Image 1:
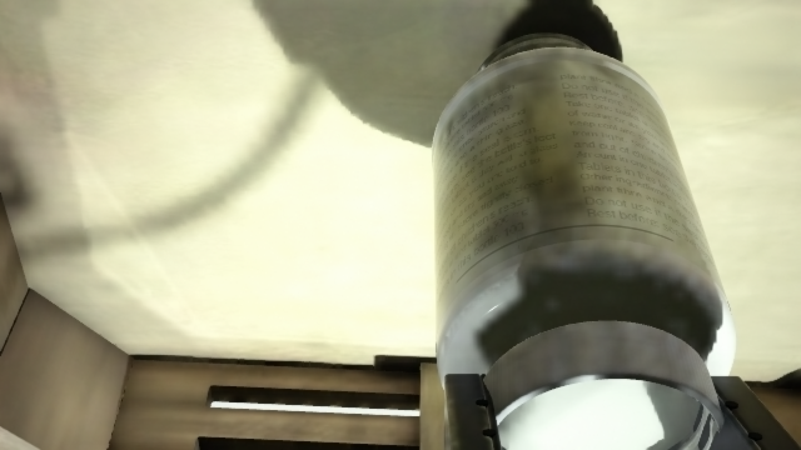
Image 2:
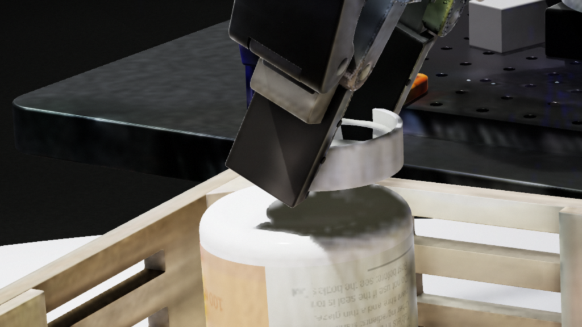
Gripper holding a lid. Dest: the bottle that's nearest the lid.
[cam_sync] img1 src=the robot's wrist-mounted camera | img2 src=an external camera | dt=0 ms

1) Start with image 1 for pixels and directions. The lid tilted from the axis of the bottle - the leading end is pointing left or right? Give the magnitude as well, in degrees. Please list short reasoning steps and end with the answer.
Leading end at (592, 397)
10 mm back along its center line: (600, 446)
If it were straight, that would be at (600, 446)
The difference has a component of 0.0 px left
At about 6.2 px/mm, that's 0.0 / 6.2 = 0.0 mm
Its tail end leans asin(0.0 / 10) = 0° that way
Answer: 0°

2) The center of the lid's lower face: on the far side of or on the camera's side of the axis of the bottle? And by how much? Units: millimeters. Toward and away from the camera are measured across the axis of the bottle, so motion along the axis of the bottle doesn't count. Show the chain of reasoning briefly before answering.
Image 1: leading end at (592, 397), bottle at (587, 376)
Image 2: leading end at (326, 168), bottle at (304, 205)
Let g be the gap along the axis, d the offset away from image 1's camera, and s the offset to the right in image 1
s ≈ 0.3 mm
In image 1 it looks 3.7 mm out along the axis: 0.77 g + 0.63 d = 3.7
In image 2 it looks 6.4 mm across the axis (right is positive): -0.96 d - 0.27 s = 6.4
Solving: g = 10.3 mm, d = -6.8 mm
Answer: 6.8 mm to the camera's side

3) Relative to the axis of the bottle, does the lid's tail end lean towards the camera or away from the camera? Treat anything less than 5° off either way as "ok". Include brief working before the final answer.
If it were straight, the lid would be seen about 52° from end-on
It's seen about 52° from end-on
Its tail end leans 52 - 52 = 0°
Answer: ok
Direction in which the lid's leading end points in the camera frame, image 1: [0.02, -0.66, 0.75]
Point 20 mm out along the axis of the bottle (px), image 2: (299, 131)
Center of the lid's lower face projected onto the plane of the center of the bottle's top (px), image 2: (329, 206)
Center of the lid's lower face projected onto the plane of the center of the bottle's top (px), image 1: (585, 352)

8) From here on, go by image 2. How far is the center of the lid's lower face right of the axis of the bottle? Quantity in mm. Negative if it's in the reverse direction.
+6.4

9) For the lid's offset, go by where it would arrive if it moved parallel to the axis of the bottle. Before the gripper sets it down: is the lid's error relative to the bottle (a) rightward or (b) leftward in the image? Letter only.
a
